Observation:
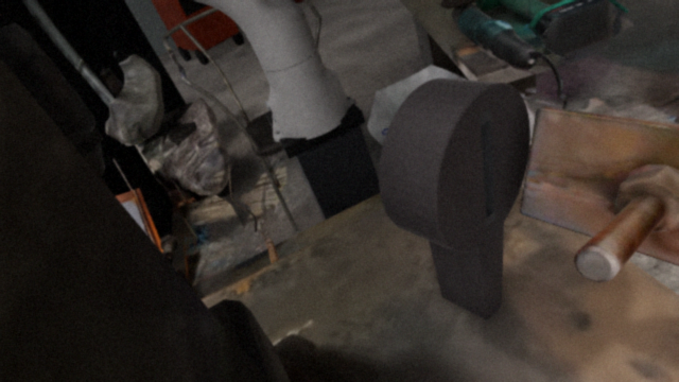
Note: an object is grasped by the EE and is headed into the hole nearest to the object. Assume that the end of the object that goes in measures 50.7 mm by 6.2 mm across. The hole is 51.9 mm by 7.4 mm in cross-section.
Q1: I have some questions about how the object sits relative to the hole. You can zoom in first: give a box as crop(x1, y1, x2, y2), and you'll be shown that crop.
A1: crop(359, 30, 679, 350)
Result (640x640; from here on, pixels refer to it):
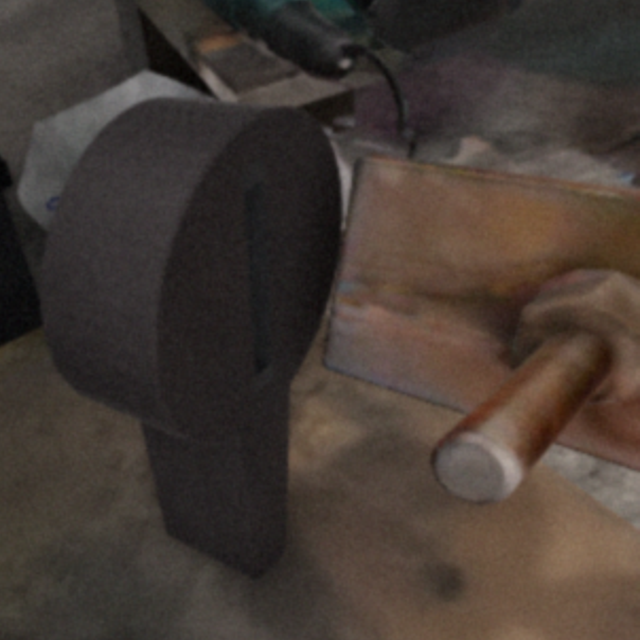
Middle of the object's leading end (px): [342, 264]
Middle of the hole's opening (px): [259, 283]
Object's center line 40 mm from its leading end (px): [544, 312]
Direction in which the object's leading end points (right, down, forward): [-0.67, -0.28, 0.69]
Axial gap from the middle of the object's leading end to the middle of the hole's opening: 17.1 mm
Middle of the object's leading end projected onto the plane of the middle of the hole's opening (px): [272, 250]

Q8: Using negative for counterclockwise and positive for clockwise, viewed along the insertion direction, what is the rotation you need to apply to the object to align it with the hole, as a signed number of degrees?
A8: -13.4°

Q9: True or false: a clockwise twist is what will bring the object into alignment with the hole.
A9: False

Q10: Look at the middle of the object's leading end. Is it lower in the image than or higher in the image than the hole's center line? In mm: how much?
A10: Higher, 8.4 mm

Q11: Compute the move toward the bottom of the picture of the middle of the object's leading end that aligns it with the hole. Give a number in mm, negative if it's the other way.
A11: 8.4

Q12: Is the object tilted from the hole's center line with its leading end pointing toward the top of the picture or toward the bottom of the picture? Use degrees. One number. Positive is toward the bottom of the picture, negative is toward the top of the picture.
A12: -1.4

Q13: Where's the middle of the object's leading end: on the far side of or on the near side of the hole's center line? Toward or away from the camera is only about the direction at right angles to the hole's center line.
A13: Far side

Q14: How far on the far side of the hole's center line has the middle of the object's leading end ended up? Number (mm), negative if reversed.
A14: 1.9
